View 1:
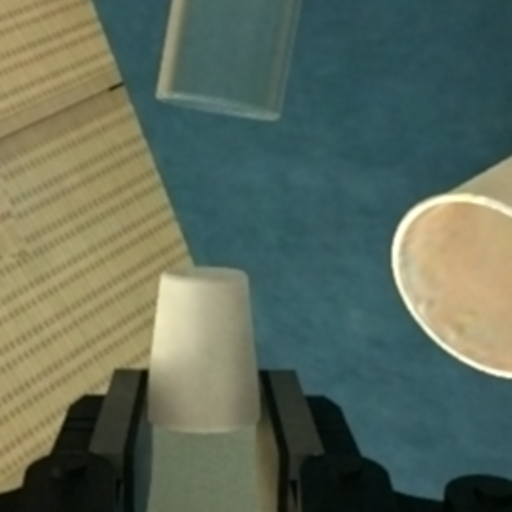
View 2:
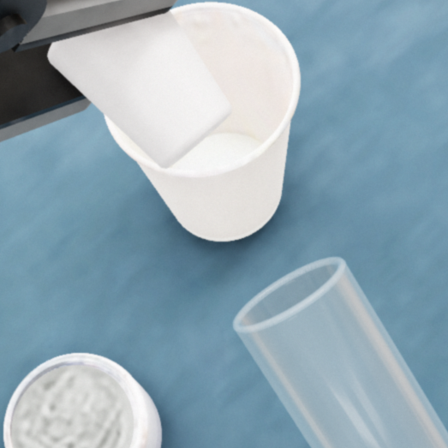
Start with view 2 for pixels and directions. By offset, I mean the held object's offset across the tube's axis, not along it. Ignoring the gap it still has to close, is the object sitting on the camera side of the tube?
No
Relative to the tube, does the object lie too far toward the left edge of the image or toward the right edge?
It lies too far toward the right edge.
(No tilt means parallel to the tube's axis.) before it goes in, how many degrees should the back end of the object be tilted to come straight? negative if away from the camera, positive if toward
+6°
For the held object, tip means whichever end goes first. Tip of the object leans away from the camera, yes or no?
No
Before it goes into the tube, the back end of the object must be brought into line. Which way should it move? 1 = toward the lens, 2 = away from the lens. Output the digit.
1
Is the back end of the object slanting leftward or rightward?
It slants leftward.
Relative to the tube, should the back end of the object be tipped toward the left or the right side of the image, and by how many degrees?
Toward the right side, 8 degrees
